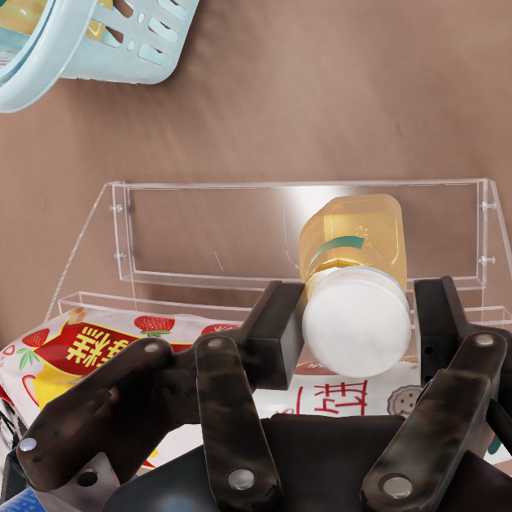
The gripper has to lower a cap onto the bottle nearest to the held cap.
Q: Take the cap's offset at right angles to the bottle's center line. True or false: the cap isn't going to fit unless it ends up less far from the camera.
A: False
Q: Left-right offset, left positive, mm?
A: -8.5 mm
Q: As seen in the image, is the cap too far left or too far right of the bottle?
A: Too far right
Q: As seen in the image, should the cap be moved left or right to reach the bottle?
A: Left
